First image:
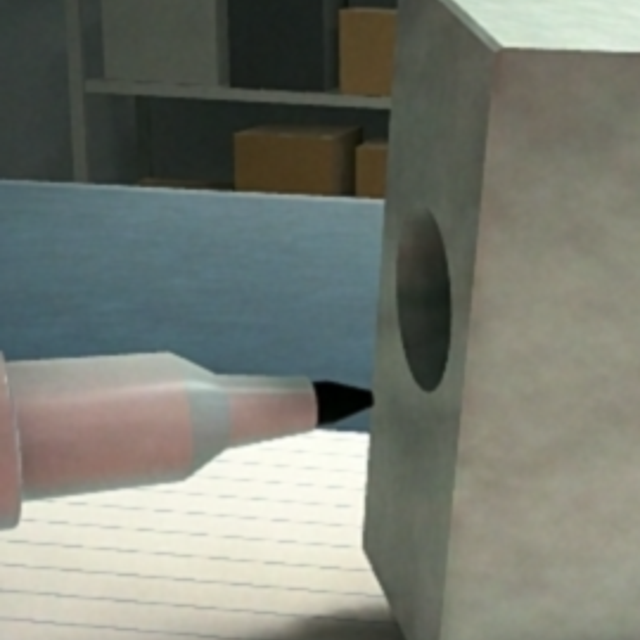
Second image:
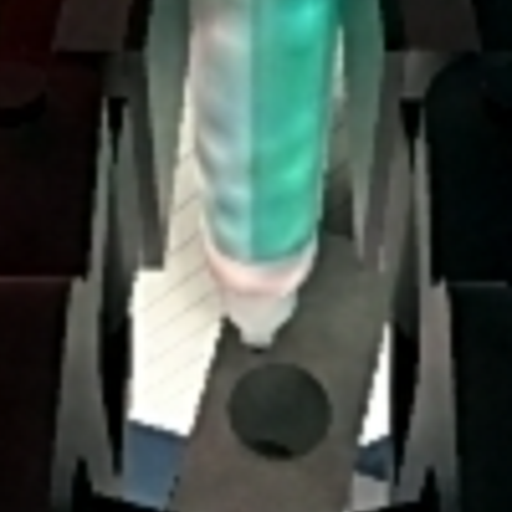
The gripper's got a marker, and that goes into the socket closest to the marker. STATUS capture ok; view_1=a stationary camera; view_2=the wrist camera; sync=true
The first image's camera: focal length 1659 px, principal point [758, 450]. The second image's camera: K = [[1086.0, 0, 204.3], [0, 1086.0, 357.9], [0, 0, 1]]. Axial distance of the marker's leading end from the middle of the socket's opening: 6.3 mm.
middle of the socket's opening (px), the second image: [279, 410]
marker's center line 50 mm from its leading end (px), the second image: [260, 179]
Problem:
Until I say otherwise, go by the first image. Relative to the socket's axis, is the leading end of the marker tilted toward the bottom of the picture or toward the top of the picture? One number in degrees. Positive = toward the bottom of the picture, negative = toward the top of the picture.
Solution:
-2
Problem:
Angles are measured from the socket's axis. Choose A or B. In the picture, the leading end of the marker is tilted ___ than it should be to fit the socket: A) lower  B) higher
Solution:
B
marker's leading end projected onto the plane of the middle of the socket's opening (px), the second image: [255, 365]
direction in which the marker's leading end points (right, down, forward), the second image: [0.04, 0.44, 0.90]
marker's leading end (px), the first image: [371, 398]
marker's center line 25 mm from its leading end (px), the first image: [92, 424]
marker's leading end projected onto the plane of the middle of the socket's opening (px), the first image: [435, 394]
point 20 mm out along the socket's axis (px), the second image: [291, 362]
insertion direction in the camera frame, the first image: [0.88, -0.08, 0.46]
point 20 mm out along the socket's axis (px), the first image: [209, 305]
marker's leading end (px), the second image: [257, 349]
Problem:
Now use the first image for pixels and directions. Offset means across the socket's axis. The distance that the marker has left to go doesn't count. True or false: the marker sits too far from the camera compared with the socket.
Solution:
False
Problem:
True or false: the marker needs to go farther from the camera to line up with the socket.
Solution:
True
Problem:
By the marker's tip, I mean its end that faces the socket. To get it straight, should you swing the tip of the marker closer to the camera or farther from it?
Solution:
closer
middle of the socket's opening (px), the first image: [422, 298]
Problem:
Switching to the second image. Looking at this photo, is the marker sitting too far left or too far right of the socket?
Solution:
It's sitting too far left.
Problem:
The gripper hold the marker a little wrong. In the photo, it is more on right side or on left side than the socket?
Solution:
Left side
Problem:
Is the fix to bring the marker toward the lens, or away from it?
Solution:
Toward the lens, 8 mm.
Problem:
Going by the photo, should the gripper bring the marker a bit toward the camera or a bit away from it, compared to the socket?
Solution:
A bit toward the camera, 8 mm.
